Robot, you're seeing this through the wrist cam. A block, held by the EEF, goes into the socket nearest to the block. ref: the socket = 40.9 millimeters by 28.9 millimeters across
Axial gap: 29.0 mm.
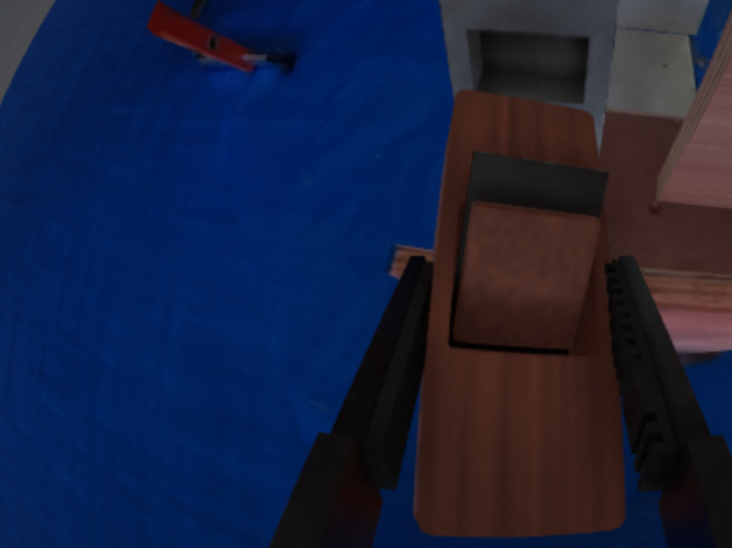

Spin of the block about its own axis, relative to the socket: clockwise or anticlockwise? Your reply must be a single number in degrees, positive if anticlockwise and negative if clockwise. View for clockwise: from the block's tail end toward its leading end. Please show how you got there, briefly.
Across its leading end, its midline runs from [450, 121] to [577, 141]
Matched to the socket, that would run from [450, 132] to [580, 130]
So it's rolled about 15° clockwise
=> -15

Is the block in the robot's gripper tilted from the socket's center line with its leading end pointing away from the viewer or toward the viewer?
toward

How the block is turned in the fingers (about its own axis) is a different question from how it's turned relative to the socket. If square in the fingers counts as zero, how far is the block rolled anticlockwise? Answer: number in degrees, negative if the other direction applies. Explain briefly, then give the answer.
Across its leading end, its midline runs from [450, 121] to [577, 141]
Square in the fingers, that would run from [450, 131] to [580, 131]
So it's rolled about 14° clockwise
=> -14

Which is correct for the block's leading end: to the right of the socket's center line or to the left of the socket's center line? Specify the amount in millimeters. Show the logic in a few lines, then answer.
Leading end at [515, 131], socket at [527, 67]
Gap along the axis ≈ 29.0 mm
Pushed straight in, it lands at [528, 74]
Its miss has a component of 2.7 px to the right
Scale that way ≈ 2.87 px/mm
Offset = 2.7 / 2.87 = 0.9 mm
=> right, 0.9 mm

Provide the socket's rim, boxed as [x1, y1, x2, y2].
[466, 29, 589, 104]

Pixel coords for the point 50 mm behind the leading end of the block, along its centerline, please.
[513, 284]

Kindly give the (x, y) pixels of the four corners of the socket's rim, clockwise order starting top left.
[466, 29], [589, 37], [583, 104], [473, 95]

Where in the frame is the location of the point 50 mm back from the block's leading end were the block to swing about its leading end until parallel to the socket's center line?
[481, 275]
